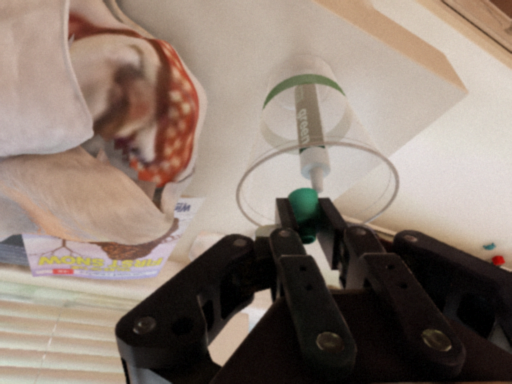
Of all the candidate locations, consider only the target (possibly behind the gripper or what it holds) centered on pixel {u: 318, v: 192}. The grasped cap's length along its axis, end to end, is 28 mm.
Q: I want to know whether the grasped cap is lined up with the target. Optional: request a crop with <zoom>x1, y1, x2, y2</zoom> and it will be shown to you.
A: <zoom>250, 160, 350, 260</zoom>
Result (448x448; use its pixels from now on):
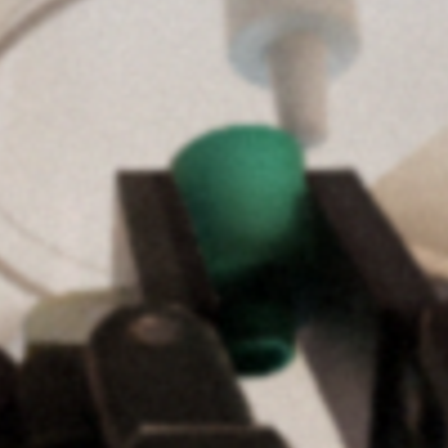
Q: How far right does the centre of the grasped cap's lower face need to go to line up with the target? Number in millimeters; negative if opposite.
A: 9
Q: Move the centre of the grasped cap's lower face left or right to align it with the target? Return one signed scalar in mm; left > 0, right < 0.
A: -9
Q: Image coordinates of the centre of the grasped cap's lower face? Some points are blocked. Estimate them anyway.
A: (233, 162)
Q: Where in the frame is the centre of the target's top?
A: (306, 146)
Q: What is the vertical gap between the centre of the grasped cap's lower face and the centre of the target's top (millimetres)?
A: 3
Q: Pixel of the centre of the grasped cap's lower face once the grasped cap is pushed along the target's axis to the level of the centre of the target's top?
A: (232, 144)
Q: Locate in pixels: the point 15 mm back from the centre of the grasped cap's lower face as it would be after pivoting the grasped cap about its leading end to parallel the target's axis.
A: (243, 265)
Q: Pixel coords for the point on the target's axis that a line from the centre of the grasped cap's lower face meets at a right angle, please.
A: (309, 165)
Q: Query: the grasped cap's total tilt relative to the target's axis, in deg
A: 0
